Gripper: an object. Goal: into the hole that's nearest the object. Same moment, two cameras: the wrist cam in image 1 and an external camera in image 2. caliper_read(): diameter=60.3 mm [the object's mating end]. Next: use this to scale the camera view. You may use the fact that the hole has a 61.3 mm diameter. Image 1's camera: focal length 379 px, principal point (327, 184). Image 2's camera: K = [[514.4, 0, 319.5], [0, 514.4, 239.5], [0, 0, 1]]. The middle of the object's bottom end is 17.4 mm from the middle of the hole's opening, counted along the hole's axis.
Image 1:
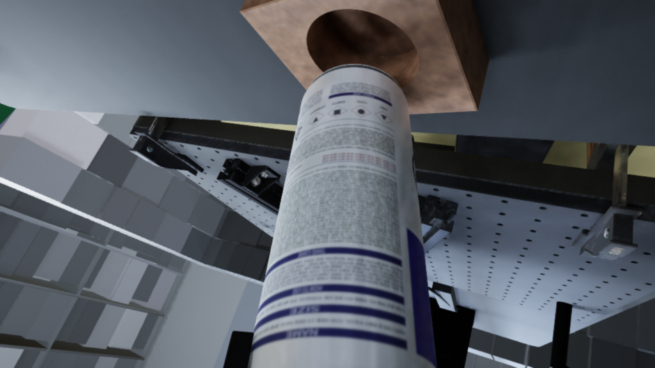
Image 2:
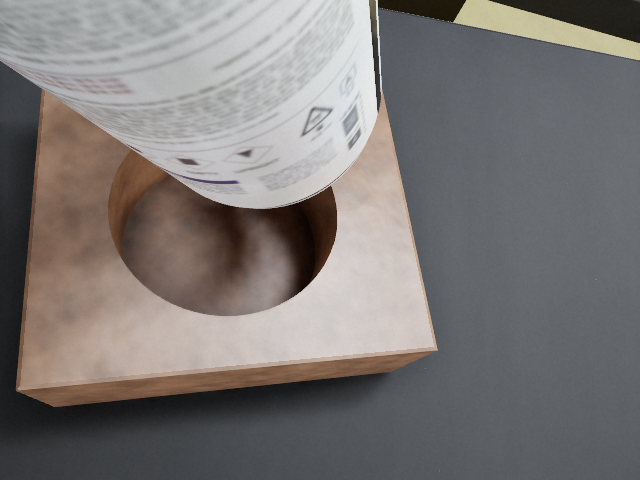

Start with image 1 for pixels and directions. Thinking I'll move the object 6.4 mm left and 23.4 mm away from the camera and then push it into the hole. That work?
No. That move goes the wrong way. Swing the object's tail end 10° left and 24° away from the camera, pivoting on its leading end. Move the object 6.4 mm left and 23.4 mm toward the camera. Then push it straight in.
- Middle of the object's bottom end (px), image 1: (354, 109)
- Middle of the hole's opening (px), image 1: (361, 56)
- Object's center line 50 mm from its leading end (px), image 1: (351, 171)
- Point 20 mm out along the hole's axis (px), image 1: (349, 86)
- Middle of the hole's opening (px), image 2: (228, 206)
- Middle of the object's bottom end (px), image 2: (266, 101)
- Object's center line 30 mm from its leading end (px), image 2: (231, 39)
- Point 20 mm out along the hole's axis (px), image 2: (234, 168)
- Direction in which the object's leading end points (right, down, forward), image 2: [0.14, 0.16, 0.98]
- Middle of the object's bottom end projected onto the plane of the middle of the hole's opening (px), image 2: (258, 138)
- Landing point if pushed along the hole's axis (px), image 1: (362, 85)
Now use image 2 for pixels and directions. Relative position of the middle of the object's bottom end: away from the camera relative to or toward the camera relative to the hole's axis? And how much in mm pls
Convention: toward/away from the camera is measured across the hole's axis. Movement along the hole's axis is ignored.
Away, 23.7 mm
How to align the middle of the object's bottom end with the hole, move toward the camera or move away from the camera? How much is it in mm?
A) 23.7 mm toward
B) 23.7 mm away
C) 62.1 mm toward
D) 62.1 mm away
A
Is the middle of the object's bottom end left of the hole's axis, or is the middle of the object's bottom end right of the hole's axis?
Right
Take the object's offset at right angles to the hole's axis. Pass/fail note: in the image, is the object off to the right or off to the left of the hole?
Off to the right
